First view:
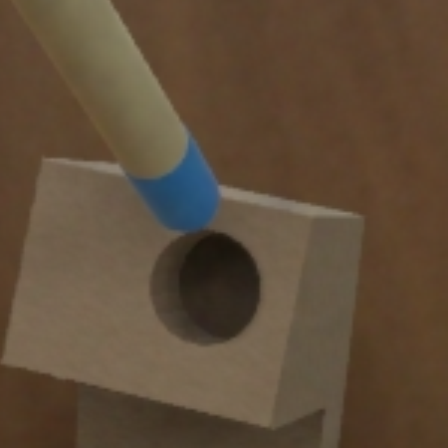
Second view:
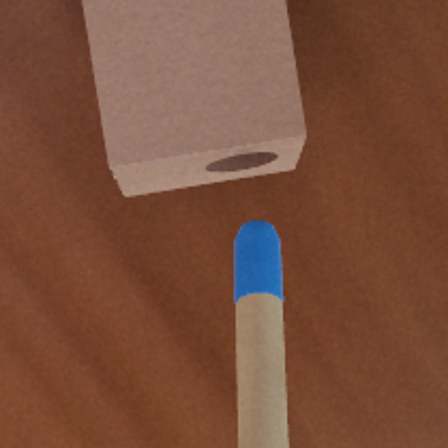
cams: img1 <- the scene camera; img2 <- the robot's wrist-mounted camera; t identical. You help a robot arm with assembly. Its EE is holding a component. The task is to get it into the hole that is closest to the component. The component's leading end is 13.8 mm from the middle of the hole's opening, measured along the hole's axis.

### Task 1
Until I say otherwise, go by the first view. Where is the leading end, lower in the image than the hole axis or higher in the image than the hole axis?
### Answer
higher
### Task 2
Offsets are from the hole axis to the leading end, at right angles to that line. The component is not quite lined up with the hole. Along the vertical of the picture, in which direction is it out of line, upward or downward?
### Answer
Upward
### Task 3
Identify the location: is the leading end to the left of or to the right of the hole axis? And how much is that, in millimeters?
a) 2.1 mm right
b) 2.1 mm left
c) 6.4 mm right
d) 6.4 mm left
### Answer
a
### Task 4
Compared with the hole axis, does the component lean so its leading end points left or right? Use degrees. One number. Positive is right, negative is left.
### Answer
2
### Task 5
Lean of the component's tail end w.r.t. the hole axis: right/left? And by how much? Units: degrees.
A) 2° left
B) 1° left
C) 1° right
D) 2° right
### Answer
A
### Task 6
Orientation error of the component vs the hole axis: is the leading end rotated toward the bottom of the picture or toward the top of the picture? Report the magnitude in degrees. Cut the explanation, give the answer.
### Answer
down, 26°
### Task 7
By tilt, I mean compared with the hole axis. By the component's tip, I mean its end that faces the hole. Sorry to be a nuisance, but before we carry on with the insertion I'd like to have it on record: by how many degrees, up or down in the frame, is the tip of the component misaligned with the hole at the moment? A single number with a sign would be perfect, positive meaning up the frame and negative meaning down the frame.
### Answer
-26°
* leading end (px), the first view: [191, 208]
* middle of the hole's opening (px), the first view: [205, 287]
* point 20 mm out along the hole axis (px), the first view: [157, 294]
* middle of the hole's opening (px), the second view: [241, 162]
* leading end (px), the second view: [256, 230]
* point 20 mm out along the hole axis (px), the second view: [259, 272]
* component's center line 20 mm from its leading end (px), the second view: [259, 334]
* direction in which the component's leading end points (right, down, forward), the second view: [0.00, -0.91, 0.41]
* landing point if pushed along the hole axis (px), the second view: [244, 150]
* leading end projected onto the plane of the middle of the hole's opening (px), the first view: [222, 208]
